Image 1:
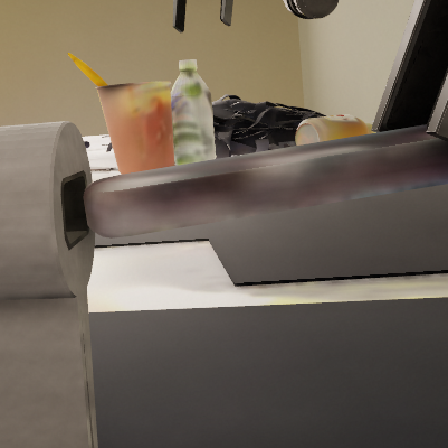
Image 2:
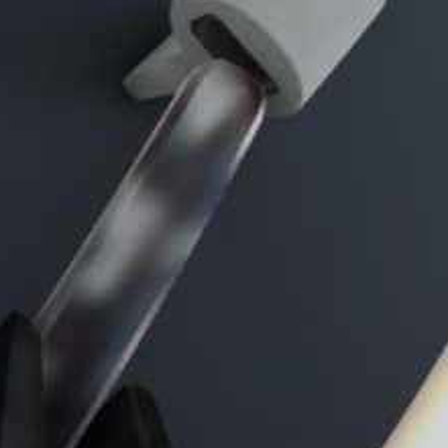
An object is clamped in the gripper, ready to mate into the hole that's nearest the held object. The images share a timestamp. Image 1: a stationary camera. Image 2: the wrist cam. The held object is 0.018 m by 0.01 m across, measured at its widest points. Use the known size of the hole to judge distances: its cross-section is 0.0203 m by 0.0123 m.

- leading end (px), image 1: (85,210)
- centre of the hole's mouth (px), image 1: (76,208)
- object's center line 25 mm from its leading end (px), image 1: (199,191)
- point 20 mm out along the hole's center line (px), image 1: (170,202)
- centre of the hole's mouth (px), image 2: (233,57)
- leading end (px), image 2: (238,72)
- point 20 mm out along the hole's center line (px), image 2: (174,118)
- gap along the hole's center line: 1.0 mm
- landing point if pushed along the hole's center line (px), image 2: (241,69)
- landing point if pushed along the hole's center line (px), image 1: (80,210)
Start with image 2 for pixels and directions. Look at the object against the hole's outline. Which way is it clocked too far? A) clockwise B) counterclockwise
B
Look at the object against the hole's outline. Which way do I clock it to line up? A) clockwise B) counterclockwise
A
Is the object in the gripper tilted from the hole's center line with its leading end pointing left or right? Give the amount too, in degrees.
13° left
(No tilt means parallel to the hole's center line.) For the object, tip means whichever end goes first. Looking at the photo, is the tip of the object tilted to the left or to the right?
To the left.
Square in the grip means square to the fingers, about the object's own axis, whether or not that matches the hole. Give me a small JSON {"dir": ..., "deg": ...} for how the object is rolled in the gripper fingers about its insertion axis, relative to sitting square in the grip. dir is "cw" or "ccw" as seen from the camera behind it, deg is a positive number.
{"dir": "ccw", "deg": 8}
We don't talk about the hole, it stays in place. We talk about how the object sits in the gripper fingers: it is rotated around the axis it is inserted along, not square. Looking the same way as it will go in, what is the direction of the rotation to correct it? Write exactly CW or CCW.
CW
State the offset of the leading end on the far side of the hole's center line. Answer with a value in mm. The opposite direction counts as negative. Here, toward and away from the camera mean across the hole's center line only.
1.8
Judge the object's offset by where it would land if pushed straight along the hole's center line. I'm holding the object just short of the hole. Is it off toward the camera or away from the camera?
It's off away from the camera.
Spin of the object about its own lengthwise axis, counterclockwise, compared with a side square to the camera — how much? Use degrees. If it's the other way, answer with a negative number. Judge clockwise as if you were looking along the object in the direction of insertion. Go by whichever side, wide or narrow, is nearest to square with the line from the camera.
-12
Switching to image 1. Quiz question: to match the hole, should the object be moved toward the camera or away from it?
Toward it
